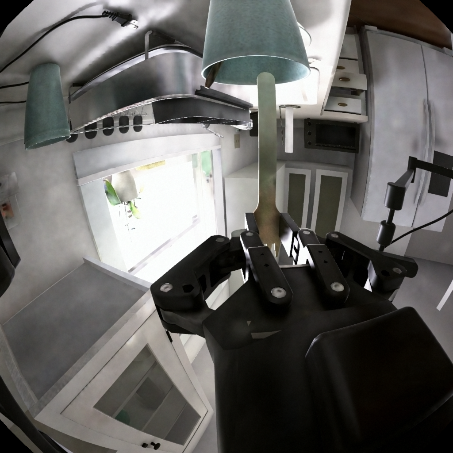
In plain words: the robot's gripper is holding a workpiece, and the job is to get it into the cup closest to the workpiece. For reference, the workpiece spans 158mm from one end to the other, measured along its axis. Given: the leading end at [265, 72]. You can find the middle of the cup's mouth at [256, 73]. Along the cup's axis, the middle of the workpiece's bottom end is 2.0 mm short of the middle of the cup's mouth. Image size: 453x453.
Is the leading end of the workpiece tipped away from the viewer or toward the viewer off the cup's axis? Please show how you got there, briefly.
If it were straight, the workpiece would be seen about 73° from end-on
It's seen about 69° from end-on
Its rear end leans 73 - 69 = 4° toward the viewer, so its leading end points away from the viewer
Answer: away
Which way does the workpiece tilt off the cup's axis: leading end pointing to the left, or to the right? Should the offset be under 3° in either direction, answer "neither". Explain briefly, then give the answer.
Leading end at [265, 72]
50 mm back along its center line: [267, 131]
If it were straight, that would be at [268, 132]
The difference has a component of 0.6 px to the left
At about 1.28 px/mm, that's 0.6 / 1.28 = 0.5 mm
Its rear end leans asin(0.5 / 50) = 1° that way, so its leading end points to the right
Answer: neither
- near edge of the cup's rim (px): [253, 55]
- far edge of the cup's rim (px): [257, 85]
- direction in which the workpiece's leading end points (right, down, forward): [-0.03, -0.93, -0.37]
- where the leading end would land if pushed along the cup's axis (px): [265, 70]
